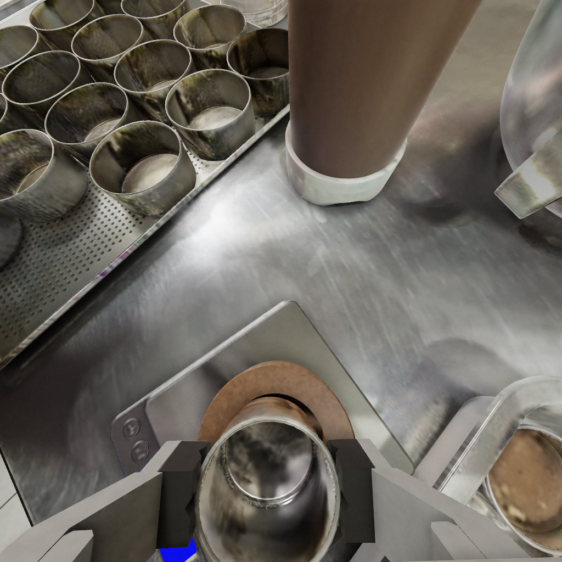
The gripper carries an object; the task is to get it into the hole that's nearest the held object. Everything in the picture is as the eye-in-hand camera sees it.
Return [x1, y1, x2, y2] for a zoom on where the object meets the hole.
[130, 332, 360, 562]
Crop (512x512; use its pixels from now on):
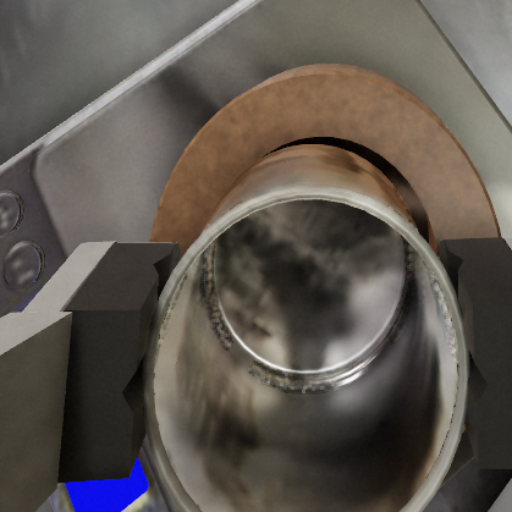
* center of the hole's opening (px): x=322, y=264
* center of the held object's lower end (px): x=310, y=257
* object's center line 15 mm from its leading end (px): x=308, y=319
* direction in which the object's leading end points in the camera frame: [-0.04, 0.18, 0.98]
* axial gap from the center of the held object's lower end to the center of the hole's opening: 3 mm
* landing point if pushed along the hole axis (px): x=312, y=248

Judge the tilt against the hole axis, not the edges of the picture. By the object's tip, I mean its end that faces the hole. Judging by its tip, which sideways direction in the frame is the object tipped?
Left

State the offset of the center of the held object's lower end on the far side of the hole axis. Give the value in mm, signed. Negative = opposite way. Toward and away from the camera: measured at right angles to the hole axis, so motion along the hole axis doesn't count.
-2

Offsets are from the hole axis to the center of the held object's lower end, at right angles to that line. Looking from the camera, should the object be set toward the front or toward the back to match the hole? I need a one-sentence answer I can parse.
It should be set toward the back.

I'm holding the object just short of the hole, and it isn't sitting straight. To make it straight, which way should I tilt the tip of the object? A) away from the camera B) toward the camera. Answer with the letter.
A

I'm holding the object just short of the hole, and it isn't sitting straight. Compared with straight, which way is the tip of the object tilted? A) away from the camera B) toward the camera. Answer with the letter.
B
